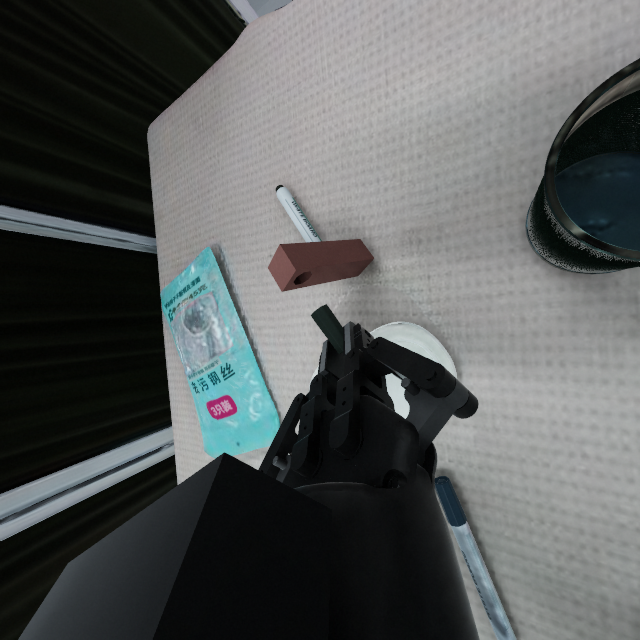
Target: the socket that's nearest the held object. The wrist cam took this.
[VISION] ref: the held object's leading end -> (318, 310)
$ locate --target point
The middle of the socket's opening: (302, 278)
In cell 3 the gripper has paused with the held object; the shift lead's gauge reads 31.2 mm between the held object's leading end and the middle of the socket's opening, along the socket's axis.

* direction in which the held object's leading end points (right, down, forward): [-0.57, -0.80, 0.17]
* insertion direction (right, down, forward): [-0.50, -0.82, 0.26]
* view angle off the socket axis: 65.5 degrees
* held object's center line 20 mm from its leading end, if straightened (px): (332, 331)
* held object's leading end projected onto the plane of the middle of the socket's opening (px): (299, 278)

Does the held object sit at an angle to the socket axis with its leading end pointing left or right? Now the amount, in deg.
3.5 degrees left

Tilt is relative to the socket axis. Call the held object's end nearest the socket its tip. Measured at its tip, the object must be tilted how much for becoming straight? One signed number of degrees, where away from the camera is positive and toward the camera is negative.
+5.4°

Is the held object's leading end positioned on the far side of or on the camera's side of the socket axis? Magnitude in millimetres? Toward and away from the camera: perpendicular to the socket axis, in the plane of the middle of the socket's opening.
2.8 mm to the camera's side

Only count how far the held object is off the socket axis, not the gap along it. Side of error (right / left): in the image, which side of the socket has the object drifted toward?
Left

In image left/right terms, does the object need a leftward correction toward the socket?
No
